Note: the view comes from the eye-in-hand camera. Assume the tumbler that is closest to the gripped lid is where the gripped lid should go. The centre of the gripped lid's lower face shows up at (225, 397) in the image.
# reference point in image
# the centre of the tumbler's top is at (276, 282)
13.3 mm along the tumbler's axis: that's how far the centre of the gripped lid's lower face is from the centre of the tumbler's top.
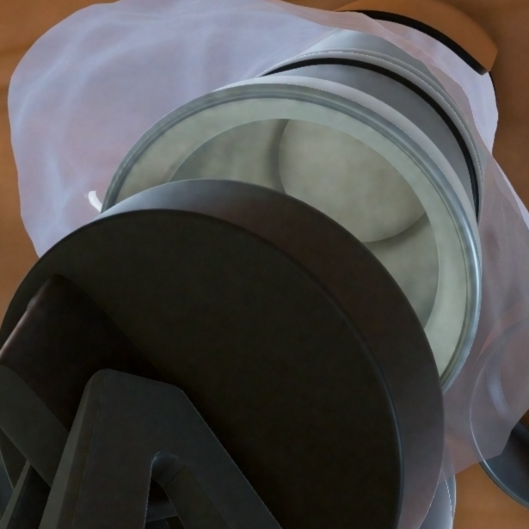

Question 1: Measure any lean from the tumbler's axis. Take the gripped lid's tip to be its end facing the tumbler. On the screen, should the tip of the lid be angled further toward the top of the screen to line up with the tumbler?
Yes

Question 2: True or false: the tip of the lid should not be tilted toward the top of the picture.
False

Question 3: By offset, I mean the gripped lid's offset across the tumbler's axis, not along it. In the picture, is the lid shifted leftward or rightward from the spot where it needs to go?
It's shifted leftward.

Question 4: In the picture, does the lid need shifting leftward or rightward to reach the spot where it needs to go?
It needs shifting rightward.

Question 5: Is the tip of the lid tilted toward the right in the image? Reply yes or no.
yes

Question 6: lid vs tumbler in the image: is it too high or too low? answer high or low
low

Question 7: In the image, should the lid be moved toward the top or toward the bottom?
Top
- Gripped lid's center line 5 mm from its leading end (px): (212, 408)
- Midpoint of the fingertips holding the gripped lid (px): (108, 410)
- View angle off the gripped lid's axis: 34°
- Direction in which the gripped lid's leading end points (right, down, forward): [0.40, -0.16, 0.90]
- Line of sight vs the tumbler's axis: 27°
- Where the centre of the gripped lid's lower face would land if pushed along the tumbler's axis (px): (247, 361)
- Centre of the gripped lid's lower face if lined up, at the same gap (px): (255, 312)
